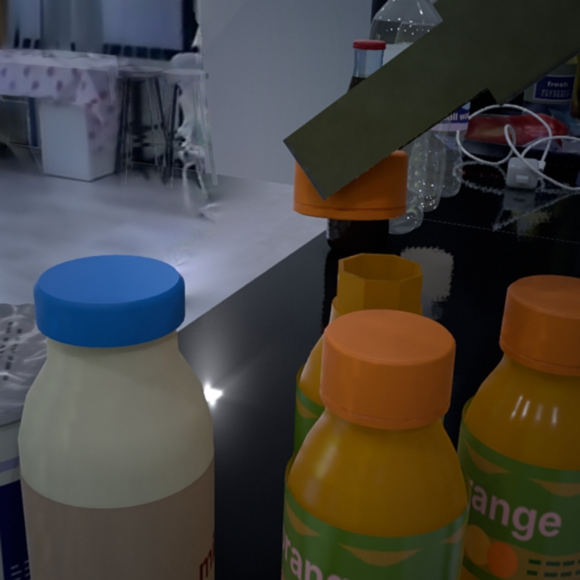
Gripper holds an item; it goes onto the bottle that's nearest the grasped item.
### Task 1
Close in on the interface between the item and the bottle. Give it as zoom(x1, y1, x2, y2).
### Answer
zoom(220, 140, 480, 400)
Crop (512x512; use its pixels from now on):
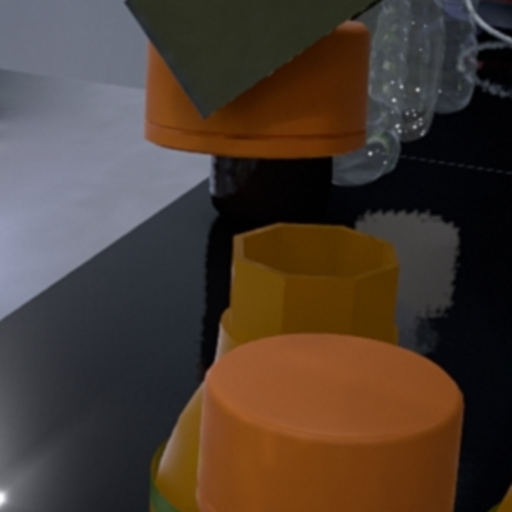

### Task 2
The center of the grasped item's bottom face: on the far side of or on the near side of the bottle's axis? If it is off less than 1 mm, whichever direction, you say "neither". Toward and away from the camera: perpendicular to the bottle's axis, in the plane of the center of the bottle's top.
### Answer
near side

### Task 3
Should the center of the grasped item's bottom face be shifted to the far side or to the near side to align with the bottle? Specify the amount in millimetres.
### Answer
9 mm to the far side

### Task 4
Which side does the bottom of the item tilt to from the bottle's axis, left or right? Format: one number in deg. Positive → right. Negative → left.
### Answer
1

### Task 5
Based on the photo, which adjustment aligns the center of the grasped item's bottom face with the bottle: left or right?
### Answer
right

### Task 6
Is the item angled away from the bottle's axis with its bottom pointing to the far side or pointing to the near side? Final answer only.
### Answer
near side

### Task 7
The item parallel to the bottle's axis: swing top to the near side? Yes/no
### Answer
yes

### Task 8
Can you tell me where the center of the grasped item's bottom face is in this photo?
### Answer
(254, 143)

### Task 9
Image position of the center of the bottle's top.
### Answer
(314, 250)

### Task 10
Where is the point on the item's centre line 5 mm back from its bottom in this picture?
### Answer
(255, 108)

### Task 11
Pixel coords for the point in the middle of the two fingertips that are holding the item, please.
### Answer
(204, 43)

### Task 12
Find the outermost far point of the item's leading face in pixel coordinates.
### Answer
(257, 129)

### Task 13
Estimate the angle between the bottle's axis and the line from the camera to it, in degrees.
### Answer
70

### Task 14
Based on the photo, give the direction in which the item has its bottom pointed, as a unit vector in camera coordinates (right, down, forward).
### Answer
[-0.03, 0.97, 0.23]

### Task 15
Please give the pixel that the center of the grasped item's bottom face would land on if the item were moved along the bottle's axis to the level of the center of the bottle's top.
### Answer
(246, 266)

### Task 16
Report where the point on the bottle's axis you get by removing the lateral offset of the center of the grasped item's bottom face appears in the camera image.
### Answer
(324, 130)

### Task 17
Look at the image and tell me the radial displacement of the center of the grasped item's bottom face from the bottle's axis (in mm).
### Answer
14

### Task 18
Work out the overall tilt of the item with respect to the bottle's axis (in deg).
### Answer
8
